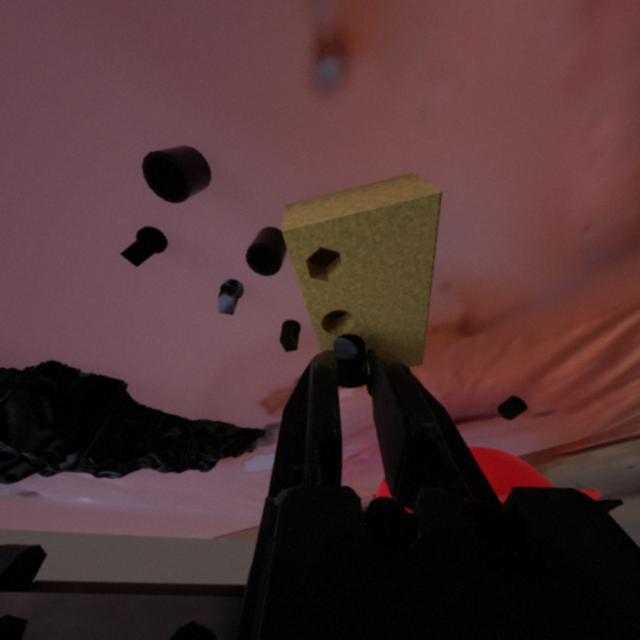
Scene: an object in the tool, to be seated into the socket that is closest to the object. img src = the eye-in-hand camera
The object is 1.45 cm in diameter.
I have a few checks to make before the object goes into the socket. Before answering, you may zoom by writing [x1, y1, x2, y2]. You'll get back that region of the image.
[290, 290, 400, 400]
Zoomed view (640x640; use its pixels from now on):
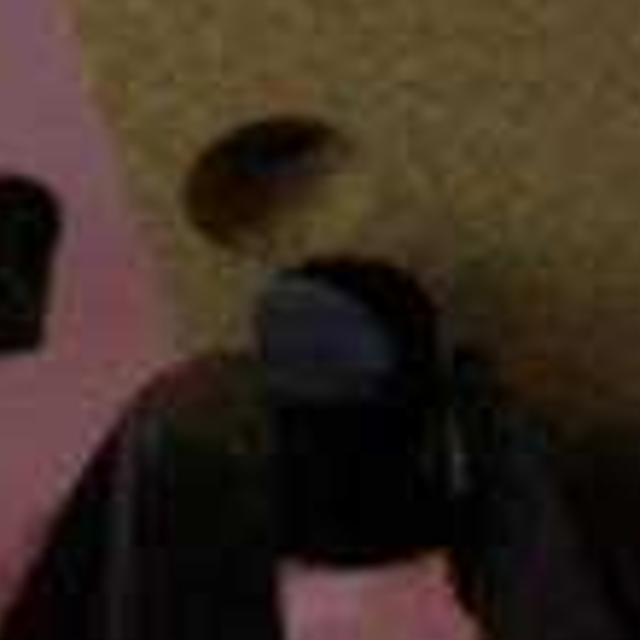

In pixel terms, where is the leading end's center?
[340, 289]

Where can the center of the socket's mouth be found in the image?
[278, 191]

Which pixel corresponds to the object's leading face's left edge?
[255, 296]

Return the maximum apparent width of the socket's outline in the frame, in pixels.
194

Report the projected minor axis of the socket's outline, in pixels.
141

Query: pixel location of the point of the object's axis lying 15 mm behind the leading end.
[350, 462]

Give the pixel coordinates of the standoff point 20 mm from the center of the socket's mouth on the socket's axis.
[311, 386]

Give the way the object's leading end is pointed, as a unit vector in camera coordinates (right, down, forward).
[0.03, -0.78, 0.63]

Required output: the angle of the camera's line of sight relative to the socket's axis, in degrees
43

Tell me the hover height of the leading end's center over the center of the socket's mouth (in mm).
6.4

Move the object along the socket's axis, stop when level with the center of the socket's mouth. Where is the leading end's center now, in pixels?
[328, 233]

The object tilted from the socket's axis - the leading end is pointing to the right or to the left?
Right

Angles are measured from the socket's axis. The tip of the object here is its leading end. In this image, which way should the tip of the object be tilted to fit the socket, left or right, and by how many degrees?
Left, 6 degrees

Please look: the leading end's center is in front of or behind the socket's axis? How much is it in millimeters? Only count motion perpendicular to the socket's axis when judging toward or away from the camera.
5.6 mm behind

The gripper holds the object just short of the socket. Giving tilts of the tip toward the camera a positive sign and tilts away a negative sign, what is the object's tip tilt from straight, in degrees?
+8°

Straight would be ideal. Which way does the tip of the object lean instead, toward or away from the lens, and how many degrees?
Toward the lens, 8°
